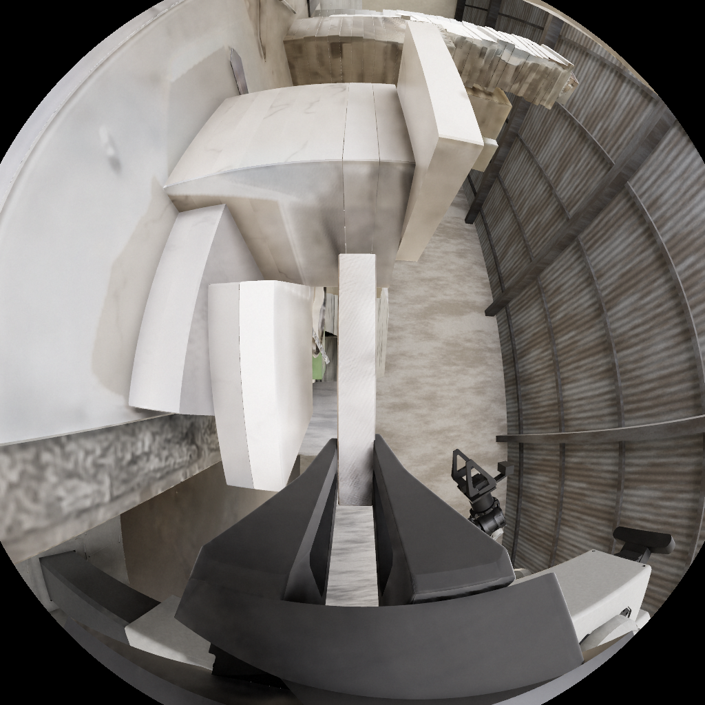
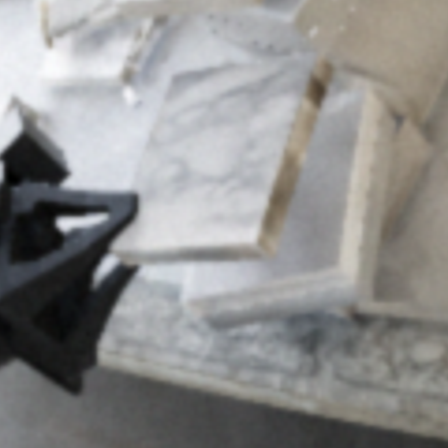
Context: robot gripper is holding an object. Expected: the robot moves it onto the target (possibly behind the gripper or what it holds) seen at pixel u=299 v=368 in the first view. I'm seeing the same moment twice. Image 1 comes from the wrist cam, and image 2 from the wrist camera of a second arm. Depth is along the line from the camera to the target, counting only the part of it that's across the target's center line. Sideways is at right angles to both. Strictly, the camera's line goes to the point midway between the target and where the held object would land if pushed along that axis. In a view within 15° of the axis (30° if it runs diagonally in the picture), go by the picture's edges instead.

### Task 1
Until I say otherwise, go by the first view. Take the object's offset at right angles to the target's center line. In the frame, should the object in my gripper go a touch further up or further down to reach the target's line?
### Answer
up

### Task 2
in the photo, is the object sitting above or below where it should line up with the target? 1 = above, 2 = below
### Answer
2
